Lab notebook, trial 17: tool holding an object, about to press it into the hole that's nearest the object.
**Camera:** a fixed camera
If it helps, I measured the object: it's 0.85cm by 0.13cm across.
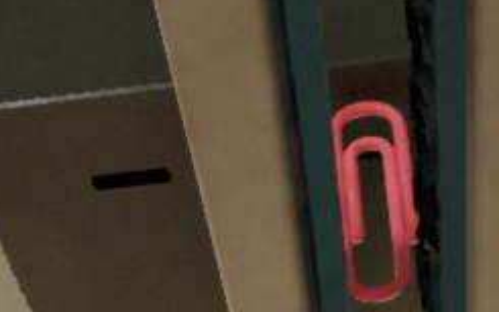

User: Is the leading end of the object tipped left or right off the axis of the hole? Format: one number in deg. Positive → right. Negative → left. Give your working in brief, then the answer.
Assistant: Leading end at (363, 103)
20 mm back along its center line: (377, 230)
If it were straight, that would be at (374, 240)
The difference has a component of 3.6 px right
At about 9.95 px/mm, that's 3.6 / 9.95 = 0.4 mm
Its back end leans asin(0.4 / 20) = 1° that way, so its leading end points left
=> -1

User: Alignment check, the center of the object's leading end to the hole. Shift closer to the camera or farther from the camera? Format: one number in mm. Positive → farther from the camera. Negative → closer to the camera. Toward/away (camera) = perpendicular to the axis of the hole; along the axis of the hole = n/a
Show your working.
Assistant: Leading end at (363, 103), hole at (365, 151)
Gap along the axis ≈ 0.7 mm
Pushed straight in, it lands at (363, 99)
Its miss has a component of 52.5 px closer to the camera
Scale that way ≈ 6.44 px/mm
Offset = 52.5 / 6.44 = 8.2 mm
=> +8.2

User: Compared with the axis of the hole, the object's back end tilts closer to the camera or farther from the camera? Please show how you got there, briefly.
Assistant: If it were straight, the object would be seen about 43° from end-on
It's seen about 39° from end-on
Its back end leans 43 - 39 = 4° closer to the camera, so its leading end points farther from the camera
=> closer

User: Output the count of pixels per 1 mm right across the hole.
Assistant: 8.7

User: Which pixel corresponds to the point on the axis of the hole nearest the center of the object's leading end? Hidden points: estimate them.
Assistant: (365, 156)
